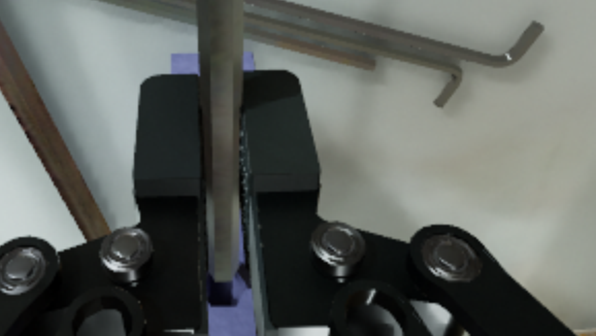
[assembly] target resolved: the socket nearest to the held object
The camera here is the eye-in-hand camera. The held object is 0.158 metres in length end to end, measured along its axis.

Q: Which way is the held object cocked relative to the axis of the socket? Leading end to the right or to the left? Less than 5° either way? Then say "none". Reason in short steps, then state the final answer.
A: Leading end at (222, 270)
50 mm back along its center line: (219, 29)
If it were straight, that would be at (230, 11)
The difference has a component of 9.6 px to the left
At about 8.76 px/mm, that's 9.6 / 8.76 = 1.1 mm
Its tail end leans asin(1.1 / 50) = 1° that way, so its leading end points to the right
Answer: none
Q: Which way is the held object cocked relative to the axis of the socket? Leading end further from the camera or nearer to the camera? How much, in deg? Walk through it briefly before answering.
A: Leading end at (222, 270)
50 mm back along its center line: (219, 29)
If it were straight, that would be at (230, 11)
The difference has a component of 16.7 px nearer to the camera
At about 4.8 px/mm, that's 16.7 / 4.8 = 3.5 mm
Its tail end leans asin(3.5 / 50) = 4° that way, so its leading end points further from the camera
Answer: Further, 4°
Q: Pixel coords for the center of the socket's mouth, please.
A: (222, 285)
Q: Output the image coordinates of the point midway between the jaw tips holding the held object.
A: (218, 119)
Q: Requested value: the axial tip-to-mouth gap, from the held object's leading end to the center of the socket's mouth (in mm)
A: 4.3 mm
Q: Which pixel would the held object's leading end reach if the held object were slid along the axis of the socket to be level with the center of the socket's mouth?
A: (222, 285)
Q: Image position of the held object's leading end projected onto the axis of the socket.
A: (222, 270)
